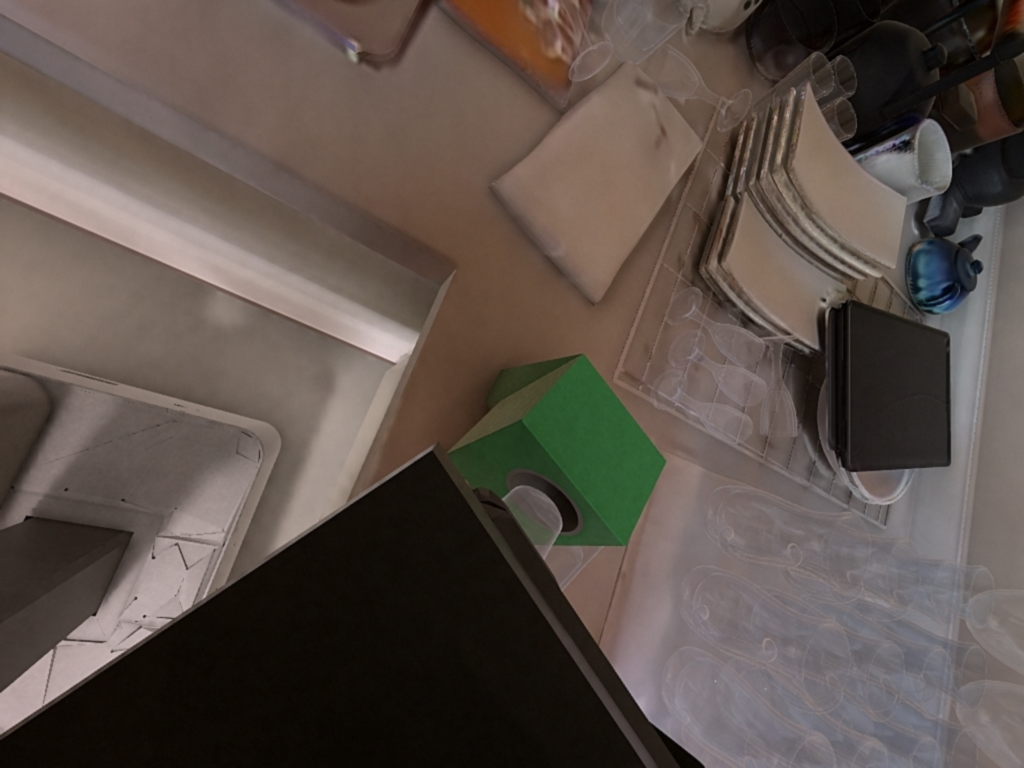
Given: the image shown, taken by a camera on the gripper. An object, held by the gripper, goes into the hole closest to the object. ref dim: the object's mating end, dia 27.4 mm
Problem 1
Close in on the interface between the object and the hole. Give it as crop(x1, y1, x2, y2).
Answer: crop(460, 410, 610, 560)
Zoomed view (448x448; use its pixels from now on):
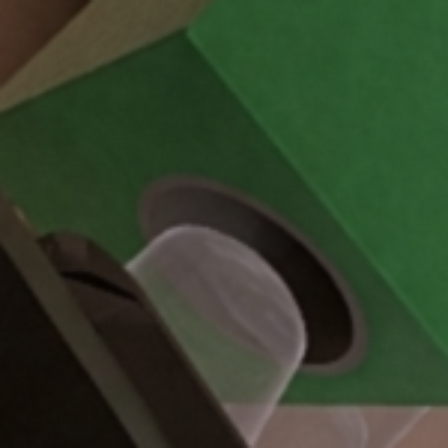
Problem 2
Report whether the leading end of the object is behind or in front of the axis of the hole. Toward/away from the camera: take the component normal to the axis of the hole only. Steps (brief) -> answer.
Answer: Leading end at [227, 298], hole at [246, 277]
Gap along the axis ≈ 2.2 mm
Pushed straight in, it lands at [236, 286]
Its miss has a component of 13.4 px away from the viewer
Scale that way ≈ 3.53 px/mm
Offset = 13.4 / 3.53 = 3.8 mm
=> Behind
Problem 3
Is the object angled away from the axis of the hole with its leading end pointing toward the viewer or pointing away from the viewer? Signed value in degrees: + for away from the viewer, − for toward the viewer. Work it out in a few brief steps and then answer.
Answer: If it were straight, the object would be seen about 63° from end-on
It's seen about 54° from end-on
Its back end leans 63 - 54 = 9° toward the viewer, so its leading end points away from the viewer
=> 9
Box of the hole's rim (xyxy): [149, 186, 353, 364]
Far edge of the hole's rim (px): [215, 320]
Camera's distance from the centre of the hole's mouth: 15.8 cm
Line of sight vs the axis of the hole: 62 deg
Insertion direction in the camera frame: [0.57, -0.54, 0.62]
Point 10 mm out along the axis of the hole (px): [205, 334]
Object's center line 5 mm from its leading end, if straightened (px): [207, 326]
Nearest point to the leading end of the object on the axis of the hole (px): [237, 289]
